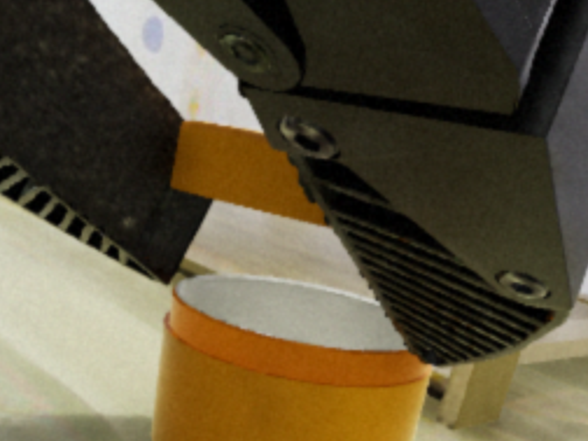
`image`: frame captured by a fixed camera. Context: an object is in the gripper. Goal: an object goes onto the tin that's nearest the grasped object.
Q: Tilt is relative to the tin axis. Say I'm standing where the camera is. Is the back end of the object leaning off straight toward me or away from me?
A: Away

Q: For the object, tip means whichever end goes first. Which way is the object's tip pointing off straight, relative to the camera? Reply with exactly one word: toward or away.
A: toward
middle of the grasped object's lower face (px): (316, 221)
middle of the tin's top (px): (307, 307)
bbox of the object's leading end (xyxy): [171, 186, 456, 255]
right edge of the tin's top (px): (434, 332)
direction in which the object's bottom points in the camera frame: [-0.23, 0.95, 0.21]
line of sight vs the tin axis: 76.9 degrees

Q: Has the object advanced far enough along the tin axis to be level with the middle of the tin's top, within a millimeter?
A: no
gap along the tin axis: 16.5 mm
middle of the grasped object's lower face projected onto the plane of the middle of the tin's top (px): (300, 308)
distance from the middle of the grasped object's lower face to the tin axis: 2.1 mm
